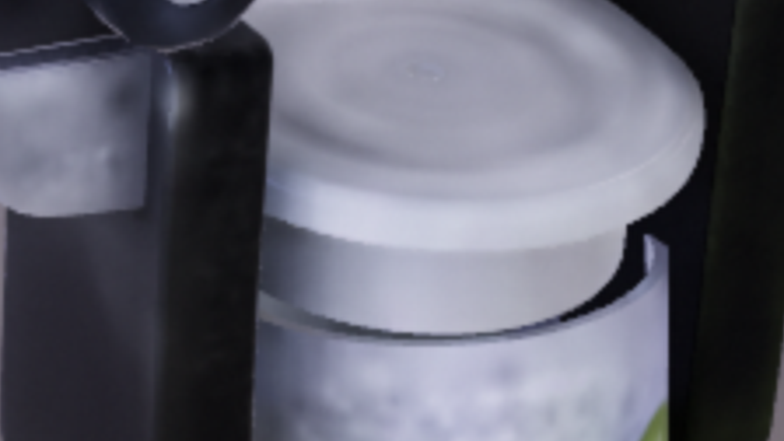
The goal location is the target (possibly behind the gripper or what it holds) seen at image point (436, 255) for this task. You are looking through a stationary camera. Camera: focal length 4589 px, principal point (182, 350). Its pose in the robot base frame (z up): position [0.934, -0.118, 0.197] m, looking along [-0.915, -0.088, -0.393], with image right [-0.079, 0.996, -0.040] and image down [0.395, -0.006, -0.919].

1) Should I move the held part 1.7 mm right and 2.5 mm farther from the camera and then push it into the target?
No. Tilt the held part's upper end 6.9° left and 8.1° farther from the camera, pivoting on its bottom. Then make that move, and guide it straight in.
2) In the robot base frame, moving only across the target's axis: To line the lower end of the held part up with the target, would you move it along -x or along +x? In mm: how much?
2.6 mm -x
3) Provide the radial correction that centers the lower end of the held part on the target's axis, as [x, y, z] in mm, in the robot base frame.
[-2.6, 1.6, 0.0]
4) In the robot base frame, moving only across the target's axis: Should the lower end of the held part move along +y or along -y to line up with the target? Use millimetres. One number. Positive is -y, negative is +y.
-1.6
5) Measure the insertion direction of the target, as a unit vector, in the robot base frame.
[0.00, 0.00, -1.00]
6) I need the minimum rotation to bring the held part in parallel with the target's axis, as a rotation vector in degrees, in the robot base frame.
[7, -8, 0]
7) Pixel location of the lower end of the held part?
(408, 221)
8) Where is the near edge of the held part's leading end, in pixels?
(406, 332)
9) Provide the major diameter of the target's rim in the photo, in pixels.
432
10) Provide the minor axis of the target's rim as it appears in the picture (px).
162
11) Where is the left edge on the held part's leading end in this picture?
(193, 203)
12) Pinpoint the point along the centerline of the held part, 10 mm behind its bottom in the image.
(424, 82)
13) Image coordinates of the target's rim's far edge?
(433, 177)
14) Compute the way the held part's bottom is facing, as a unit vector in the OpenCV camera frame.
[-0.07, 0.85, 0.52]
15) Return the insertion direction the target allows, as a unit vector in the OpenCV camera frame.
[0.04, 0.92, 0.39]
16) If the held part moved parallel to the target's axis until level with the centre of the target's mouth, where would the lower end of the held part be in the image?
(409, 271)
